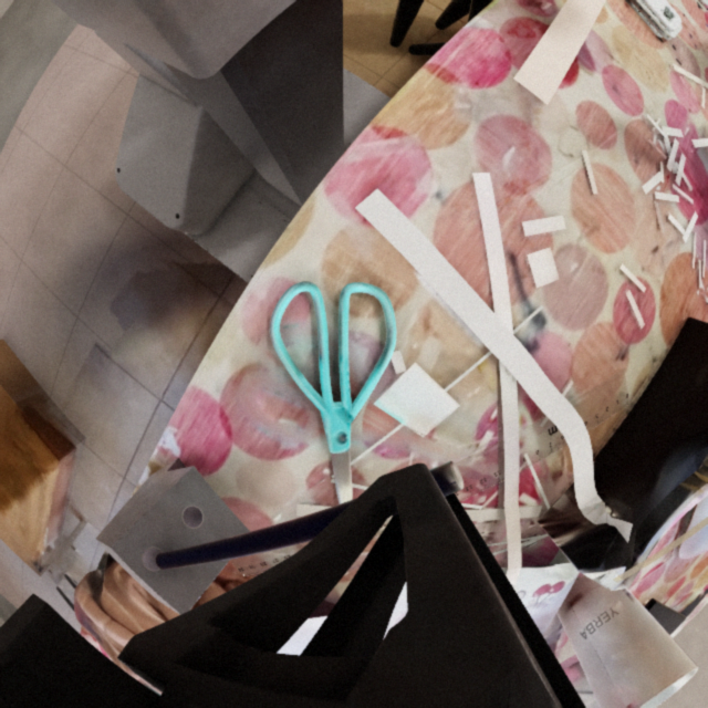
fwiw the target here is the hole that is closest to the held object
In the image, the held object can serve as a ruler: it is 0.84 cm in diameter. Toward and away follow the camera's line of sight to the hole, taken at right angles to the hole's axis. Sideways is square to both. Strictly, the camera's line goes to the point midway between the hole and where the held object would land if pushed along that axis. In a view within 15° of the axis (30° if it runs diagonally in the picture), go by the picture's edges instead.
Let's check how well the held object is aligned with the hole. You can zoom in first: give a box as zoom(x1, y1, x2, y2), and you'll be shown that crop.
zoom(90, 500, 210, 620)
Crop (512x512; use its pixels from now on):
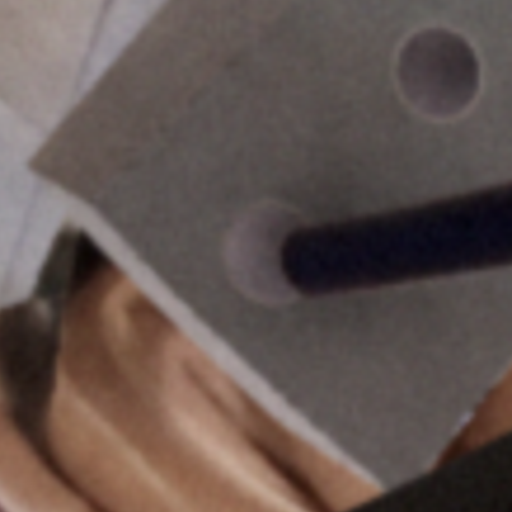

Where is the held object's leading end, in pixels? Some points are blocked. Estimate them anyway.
(310,262)

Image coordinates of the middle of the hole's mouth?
(272,253)

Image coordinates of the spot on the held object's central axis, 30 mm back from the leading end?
(469,233)

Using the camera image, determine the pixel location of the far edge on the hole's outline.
(316,271)

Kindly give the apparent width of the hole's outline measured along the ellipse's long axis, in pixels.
99 px

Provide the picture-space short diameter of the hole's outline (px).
90 px

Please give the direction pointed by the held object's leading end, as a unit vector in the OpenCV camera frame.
[-0.84, 0.46, 0.30]

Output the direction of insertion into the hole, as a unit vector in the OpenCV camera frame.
[-0.75, 0.34, 0.56]

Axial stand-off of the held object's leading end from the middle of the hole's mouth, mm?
4 mm

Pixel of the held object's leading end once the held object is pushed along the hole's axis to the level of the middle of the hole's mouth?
(297,257)

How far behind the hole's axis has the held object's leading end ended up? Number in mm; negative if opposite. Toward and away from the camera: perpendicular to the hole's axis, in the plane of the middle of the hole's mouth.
3

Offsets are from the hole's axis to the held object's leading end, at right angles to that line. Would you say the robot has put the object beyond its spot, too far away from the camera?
Yes

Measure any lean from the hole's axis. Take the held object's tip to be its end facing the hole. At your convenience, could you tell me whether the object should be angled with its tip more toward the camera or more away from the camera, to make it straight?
Away

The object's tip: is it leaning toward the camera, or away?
toward

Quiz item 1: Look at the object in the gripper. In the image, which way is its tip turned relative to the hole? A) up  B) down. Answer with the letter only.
B

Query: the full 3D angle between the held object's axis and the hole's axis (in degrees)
17.7 degrees
